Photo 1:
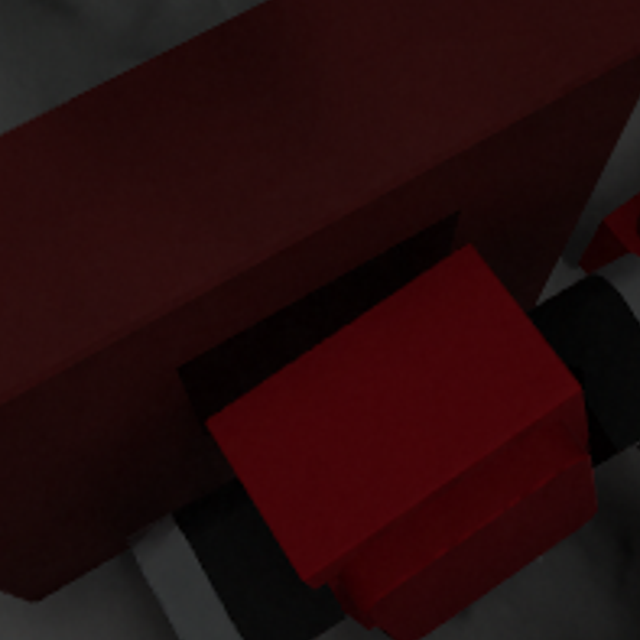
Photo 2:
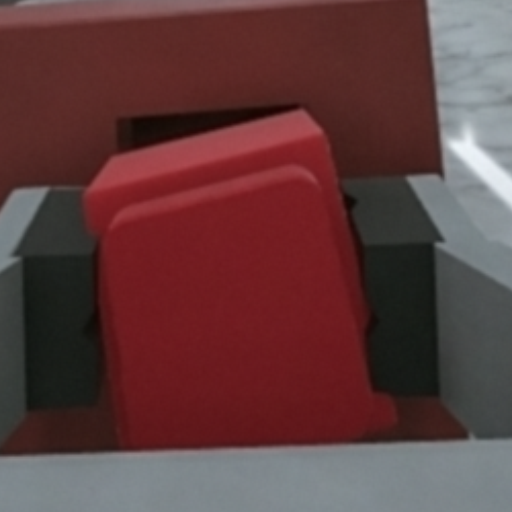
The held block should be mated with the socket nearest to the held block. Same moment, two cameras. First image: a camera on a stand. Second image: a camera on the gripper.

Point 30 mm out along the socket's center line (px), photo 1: [468, 569]
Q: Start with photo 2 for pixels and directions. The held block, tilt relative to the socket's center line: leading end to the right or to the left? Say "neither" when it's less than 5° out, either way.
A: neither
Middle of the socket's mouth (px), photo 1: [322, 332]
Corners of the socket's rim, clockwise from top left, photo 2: [115, 118], [308, 102], [325, 304], [128, 321]
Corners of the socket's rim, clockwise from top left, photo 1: [175, 368], [461, 208], [435, 304], [205, 437]
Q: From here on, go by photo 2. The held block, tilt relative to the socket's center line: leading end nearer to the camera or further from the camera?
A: Further
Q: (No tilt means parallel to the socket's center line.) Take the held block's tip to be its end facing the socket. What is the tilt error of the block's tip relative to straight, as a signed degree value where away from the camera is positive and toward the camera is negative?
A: +11°
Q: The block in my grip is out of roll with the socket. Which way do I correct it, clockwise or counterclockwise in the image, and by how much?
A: Clockwise, by 8°.
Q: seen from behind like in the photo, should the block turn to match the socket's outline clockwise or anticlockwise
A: clockwise
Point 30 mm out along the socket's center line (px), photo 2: [218, 357]
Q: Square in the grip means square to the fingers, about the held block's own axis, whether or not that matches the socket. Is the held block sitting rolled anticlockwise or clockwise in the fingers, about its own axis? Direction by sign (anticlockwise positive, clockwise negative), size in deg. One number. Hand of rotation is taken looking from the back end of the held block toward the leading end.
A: 11
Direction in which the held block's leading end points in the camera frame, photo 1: [-0.54, -0.74, 0.40]
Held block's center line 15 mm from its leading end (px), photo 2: [232, 288]
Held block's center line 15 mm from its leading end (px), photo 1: [443, 489]
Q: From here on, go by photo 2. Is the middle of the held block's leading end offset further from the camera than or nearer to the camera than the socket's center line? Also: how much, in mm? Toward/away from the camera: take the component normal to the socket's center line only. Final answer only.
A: 1.0 mm further
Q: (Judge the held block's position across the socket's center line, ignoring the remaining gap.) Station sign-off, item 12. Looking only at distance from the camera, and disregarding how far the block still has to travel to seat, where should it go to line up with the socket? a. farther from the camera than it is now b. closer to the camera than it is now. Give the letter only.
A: b
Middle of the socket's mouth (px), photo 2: [219, 210]
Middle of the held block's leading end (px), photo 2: [230, 242]
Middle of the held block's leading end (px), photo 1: [368, 380]
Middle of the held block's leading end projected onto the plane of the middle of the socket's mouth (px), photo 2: [229, 216]
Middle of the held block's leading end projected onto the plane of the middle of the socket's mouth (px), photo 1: [335, 327]
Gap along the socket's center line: 7.0 mm
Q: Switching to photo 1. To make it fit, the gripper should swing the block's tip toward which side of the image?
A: Right
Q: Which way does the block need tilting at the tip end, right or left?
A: Right
